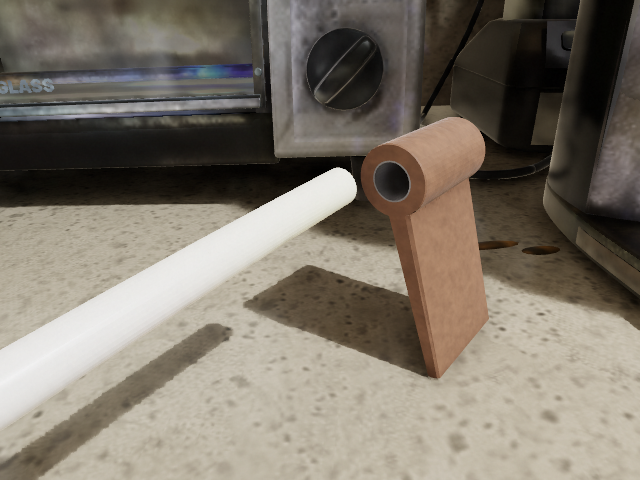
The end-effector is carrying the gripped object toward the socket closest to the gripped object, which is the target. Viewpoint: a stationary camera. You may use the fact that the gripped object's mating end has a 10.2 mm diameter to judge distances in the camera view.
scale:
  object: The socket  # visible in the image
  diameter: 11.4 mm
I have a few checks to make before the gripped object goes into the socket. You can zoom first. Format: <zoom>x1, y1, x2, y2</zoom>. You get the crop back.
<zoom>270, 100, 430, 260</zoom>
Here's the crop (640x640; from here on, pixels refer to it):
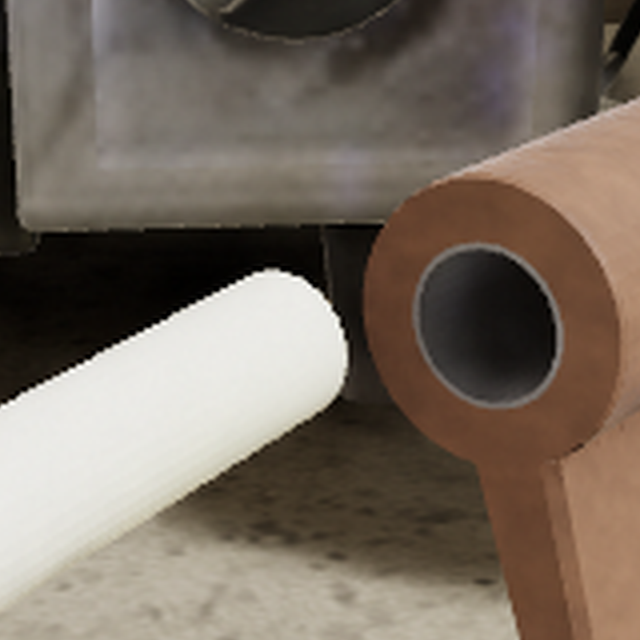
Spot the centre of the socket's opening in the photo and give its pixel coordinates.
(486, 327)
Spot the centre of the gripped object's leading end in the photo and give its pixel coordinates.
(299, 334)
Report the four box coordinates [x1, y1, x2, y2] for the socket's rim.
[419, 248, 556, 403]
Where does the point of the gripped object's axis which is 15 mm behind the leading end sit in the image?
(155, 416)
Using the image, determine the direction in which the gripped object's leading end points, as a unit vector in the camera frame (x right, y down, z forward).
[0.64, -0.42, 0.65]
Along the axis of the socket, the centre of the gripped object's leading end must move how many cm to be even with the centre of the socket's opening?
1.39 cm
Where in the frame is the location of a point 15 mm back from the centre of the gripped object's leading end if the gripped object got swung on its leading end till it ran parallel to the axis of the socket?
(155, 401)
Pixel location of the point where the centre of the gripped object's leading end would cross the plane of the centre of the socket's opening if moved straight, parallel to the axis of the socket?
(414, 280)
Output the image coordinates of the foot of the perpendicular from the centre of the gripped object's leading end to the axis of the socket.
(374, 384)
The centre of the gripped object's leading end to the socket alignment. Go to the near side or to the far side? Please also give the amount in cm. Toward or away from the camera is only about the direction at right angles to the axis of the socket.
near side, 0.39 cm
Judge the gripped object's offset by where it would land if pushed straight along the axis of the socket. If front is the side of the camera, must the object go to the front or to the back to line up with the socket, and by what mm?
To the front, 3.9 mm.
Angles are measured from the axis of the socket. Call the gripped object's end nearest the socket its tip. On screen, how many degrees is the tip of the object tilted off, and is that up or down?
3°, up
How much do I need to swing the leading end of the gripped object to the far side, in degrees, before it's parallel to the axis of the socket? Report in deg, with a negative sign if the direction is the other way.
3
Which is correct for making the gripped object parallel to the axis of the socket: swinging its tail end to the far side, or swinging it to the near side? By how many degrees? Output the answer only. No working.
near side, 3 degrees
